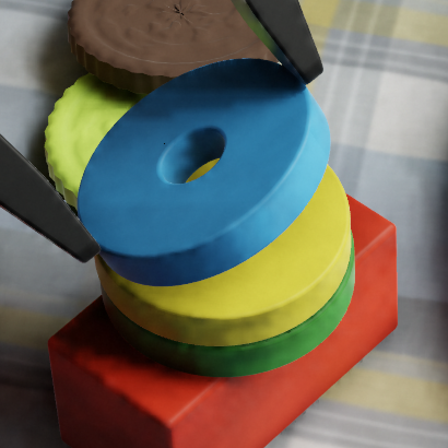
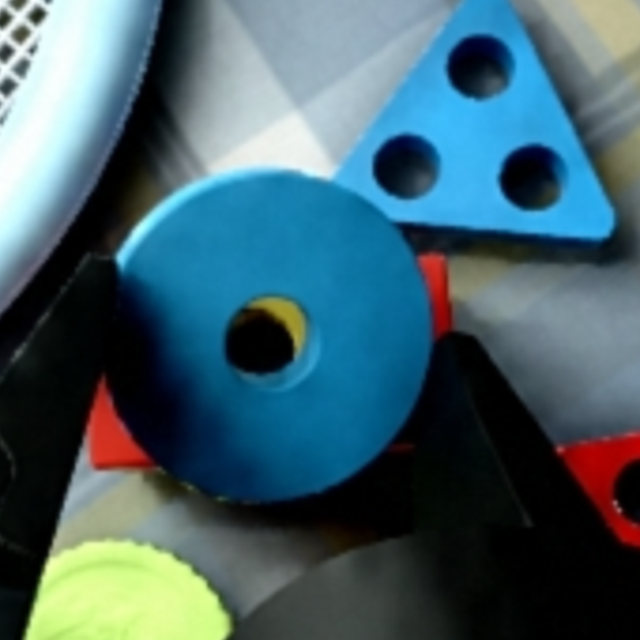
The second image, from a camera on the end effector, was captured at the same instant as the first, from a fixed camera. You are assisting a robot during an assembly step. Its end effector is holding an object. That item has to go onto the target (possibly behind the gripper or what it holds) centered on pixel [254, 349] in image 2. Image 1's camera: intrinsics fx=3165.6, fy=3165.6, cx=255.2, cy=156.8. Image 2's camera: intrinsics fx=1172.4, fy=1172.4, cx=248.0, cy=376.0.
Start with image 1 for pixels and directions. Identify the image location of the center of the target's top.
[220, 217]
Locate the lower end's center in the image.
[213, 185]
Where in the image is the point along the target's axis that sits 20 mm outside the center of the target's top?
[214, 137]
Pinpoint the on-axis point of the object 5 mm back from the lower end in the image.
[199, 166]
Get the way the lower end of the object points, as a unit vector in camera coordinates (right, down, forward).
[0.46, 0.65, 0.60]
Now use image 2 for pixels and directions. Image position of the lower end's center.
[261, 331]
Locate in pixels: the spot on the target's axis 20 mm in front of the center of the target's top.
[239, 330]
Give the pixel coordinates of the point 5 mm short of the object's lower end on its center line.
[267, 339]
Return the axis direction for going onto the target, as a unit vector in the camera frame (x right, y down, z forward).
[0.10, 0.10, 0.99]
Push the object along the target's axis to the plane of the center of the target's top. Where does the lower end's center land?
[267, 341]
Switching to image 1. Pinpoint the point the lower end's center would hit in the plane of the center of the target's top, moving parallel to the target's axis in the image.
[217, 227]
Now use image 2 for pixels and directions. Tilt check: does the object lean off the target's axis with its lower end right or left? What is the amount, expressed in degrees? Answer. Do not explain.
Left, 15°
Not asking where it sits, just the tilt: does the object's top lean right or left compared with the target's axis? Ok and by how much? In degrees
Right, 15°
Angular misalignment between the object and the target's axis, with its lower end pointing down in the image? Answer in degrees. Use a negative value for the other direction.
-20
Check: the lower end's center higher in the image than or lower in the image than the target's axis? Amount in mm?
Higher, 1.2 mm
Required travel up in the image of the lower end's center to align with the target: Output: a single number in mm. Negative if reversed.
-1.2
